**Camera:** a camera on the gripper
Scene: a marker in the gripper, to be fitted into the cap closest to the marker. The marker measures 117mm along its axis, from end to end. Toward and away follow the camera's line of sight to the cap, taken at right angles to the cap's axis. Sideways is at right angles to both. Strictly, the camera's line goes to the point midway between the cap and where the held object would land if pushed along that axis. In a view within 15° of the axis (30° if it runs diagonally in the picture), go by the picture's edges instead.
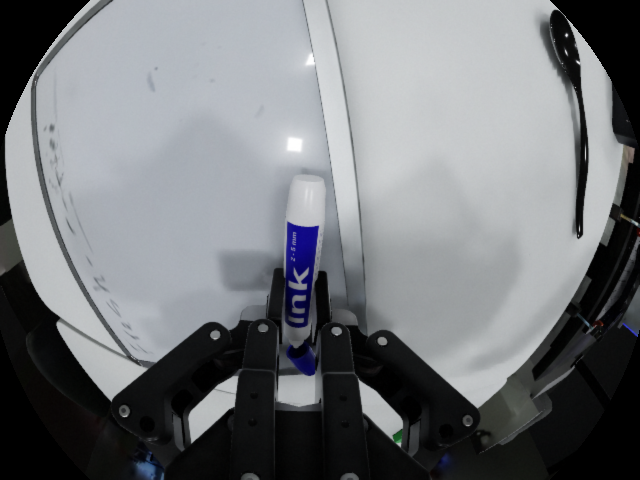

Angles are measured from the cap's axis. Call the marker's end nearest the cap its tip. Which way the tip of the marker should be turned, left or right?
It should be turned to the right.
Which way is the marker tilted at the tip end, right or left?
Left
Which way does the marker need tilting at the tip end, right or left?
Right
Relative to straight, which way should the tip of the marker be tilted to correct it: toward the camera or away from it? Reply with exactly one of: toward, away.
toward
